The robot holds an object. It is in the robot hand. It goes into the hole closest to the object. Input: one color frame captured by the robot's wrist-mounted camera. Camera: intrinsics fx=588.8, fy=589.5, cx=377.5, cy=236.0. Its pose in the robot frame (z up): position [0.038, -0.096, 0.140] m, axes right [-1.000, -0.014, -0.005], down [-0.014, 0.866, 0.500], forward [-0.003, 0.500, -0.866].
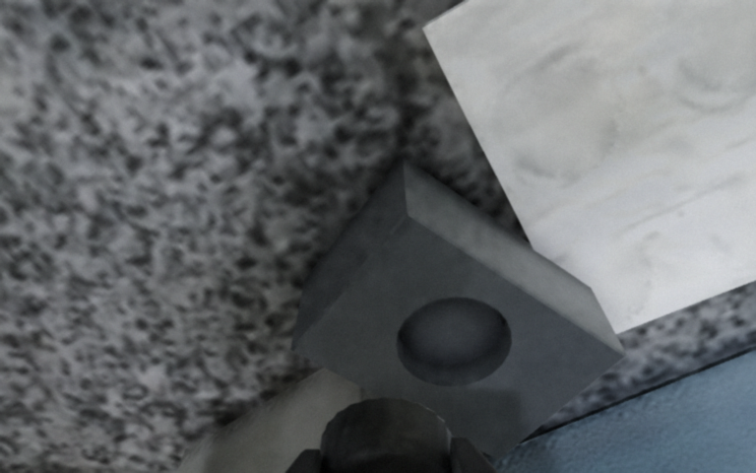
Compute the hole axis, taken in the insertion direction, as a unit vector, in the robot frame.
[0.00, 0.00, -1.00]
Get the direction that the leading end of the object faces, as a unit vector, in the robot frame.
[-0.01, 0.02, -1.00]
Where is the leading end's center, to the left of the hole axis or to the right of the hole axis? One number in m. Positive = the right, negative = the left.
-0.0161
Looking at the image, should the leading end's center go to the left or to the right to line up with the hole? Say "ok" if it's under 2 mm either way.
right
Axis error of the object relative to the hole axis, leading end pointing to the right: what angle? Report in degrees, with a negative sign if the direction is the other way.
0.2
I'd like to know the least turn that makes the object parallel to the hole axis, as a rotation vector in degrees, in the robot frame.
[-1, 0, 0]
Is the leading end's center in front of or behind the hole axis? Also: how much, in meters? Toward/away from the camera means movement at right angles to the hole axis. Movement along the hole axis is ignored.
0.0018 m in front
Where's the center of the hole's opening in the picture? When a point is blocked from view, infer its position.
(453, 343)
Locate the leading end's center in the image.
(386, 443)
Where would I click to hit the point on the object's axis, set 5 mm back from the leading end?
(386, 464)
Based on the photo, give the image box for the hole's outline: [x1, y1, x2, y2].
[395, 297, 511, 386]
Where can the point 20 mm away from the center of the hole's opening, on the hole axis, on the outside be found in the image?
(463, 407)
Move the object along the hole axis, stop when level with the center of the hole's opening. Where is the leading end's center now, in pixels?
(385, 343)
